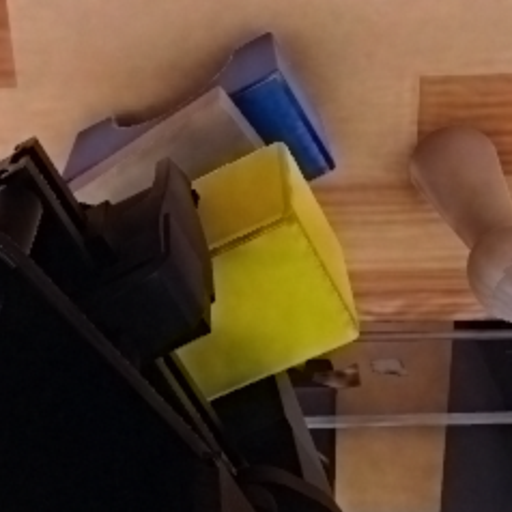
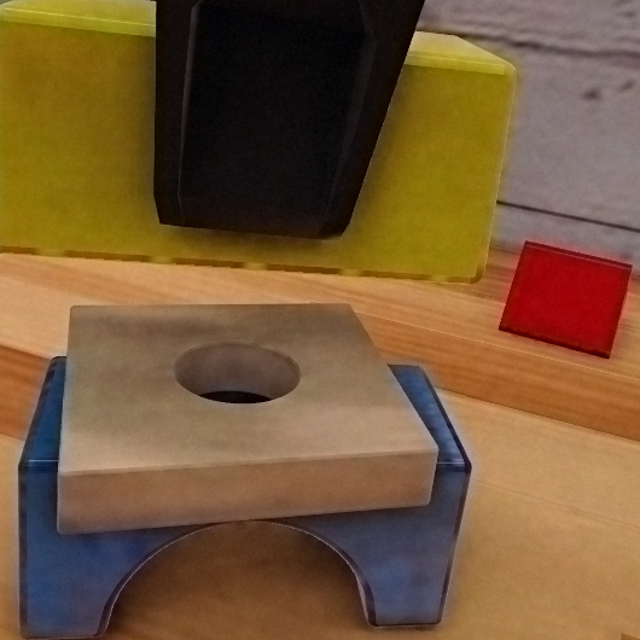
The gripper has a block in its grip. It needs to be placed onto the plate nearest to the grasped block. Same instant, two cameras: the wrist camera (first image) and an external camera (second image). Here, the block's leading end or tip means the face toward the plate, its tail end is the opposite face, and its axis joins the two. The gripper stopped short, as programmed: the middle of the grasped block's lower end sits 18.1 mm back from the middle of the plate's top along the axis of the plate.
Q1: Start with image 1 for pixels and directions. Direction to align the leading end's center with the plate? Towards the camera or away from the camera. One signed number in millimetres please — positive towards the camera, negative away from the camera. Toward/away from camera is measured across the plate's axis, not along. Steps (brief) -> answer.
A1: Image 1: leading end at (181, 253), plate at (194, 221)
Image 2: leading end at (244, 235), plate at (235, 368)
Let g be the gap along the axis, d the offset away from image 1's camera, and s the offset to the right in image 1
s ≈ -2.2 mm
In image 1 it looks 6.6 mm out along the axis: 0.53 g + 0.85 d + 0.01 s = 6.6
In image 2 it looks 17.9 mm out along the axis: 0.88 g - 0.42 d - 0.24 s = 17.9
Solving: g = 18.1 mm, d = -3.5 mm
Answer: -3.5

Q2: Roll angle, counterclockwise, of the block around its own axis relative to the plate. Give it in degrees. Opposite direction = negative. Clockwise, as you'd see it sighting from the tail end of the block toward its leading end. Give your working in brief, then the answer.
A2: Across its leading end, its midline runs from (56, 310) to (313, 192)
Matched to the plate, that would run from (68, 324) to (302, 176)
So it's rolled about 8° clockwise
Answer: -8

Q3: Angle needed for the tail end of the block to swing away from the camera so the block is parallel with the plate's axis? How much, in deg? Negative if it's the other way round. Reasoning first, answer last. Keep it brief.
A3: If it were straight, the block would be seen about 34° from end-on
It's seen about 33° from end-on
Its tail end leans 34 - 33 = 1° towards the camera, so its leading end points away from the camera
Answer: 1

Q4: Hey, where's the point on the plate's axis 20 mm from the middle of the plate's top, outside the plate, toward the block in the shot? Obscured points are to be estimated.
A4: (190, 273)

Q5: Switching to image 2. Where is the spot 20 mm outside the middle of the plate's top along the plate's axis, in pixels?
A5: (246, 233)

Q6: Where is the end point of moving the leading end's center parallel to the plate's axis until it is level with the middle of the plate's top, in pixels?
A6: (234, 354)

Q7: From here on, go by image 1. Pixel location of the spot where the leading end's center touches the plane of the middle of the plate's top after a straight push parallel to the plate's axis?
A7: (185, 207)
